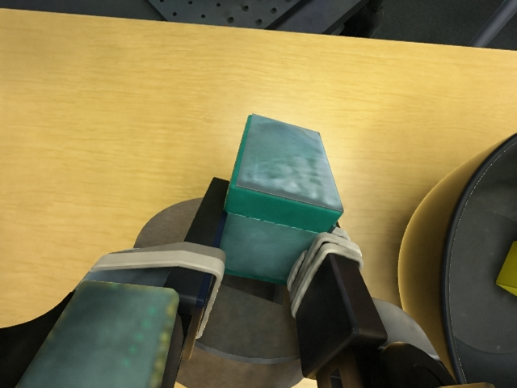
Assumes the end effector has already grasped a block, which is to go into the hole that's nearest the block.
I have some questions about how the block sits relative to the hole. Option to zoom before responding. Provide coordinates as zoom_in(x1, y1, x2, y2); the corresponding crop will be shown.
zoom_in(150, 50, 460, 360)
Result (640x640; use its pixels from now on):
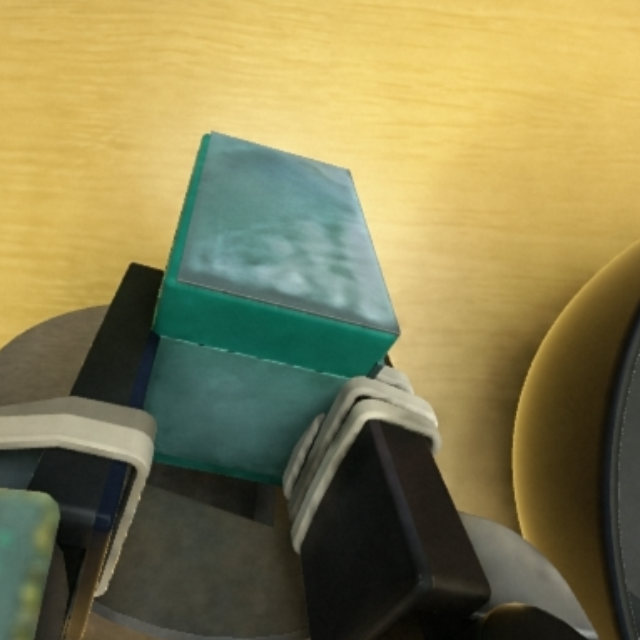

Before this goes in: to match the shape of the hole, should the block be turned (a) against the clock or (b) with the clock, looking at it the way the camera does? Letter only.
b

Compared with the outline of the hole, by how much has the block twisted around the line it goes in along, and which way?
Anticlockwise, 9.3°.

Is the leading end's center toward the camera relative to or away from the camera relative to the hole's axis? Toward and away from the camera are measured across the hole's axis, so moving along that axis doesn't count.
Away

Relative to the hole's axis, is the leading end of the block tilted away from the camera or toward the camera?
Away

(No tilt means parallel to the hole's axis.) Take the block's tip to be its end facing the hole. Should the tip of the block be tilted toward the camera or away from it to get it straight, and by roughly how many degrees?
Toward the camera, 16.3°

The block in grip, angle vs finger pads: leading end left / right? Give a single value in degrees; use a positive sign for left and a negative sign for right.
-1.3

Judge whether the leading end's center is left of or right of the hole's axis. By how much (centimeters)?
0.04 cm right

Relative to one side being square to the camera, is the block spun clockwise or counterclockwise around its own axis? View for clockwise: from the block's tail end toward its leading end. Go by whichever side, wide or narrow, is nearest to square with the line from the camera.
Counterclockwise

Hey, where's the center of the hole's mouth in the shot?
(204, 406)

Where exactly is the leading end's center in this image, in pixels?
(217, 375)

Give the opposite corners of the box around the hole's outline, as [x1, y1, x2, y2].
[82, 331, 282, 527]

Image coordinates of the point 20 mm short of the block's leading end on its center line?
(247, 300)

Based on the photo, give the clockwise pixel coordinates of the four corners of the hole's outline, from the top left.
(161, 331), (282, 371), (273, 527), (82, 462)

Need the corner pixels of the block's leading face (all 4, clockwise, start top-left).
(166, 291), (281, 318), (287, 491), (124, 460)

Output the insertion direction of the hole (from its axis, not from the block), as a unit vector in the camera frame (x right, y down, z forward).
[-0.28, 0.87, 0.41]

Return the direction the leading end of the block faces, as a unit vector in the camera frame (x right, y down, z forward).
[-0.25, 0.72, 0.65]

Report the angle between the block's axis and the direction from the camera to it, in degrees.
39.8

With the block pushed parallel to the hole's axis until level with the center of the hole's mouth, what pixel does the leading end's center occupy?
(208, 402)

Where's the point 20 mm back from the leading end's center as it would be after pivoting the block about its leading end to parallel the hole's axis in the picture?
(249, 282)
